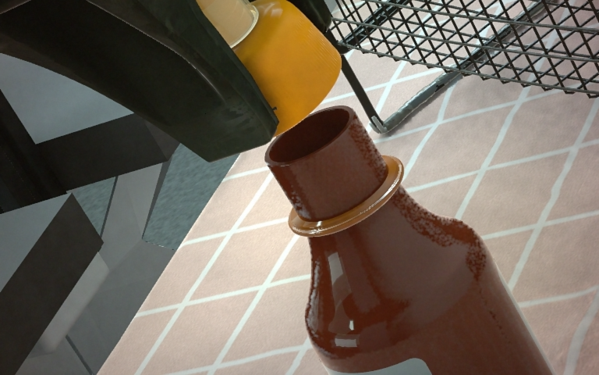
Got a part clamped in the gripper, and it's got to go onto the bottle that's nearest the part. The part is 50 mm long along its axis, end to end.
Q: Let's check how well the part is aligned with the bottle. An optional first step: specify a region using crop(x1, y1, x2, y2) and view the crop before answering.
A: crop(160, 0, 410, 250)
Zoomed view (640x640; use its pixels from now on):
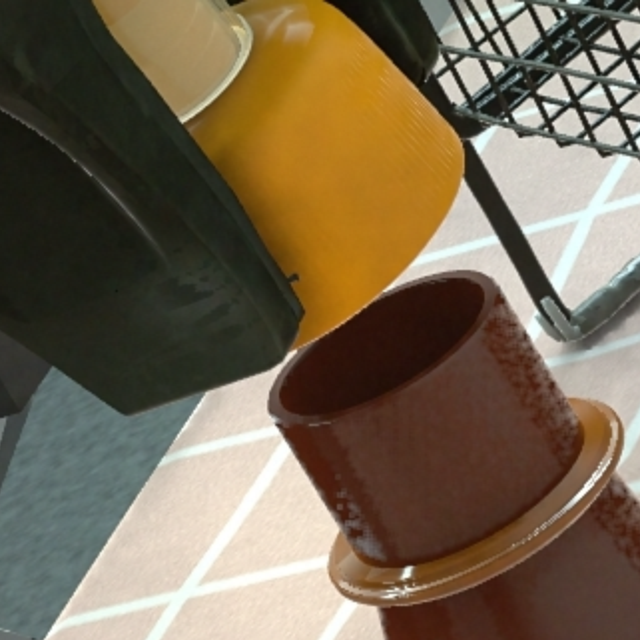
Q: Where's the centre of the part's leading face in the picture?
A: (324, 246)
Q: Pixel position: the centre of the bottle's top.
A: (381, 345)
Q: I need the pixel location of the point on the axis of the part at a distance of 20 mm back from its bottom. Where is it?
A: (199, 92)
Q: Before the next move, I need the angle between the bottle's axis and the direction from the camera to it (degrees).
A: 68
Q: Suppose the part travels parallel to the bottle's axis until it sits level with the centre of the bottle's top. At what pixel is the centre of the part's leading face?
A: (381, 343)
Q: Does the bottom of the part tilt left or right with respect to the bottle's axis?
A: right
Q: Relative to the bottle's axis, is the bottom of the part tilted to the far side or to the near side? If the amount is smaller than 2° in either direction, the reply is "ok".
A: far side
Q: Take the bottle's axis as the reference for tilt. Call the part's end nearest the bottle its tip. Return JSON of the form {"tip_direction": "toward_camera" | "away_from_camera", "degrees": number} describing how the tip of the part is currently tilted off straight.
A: {"tip_direction": "away_from_camera", "degrees": 5}
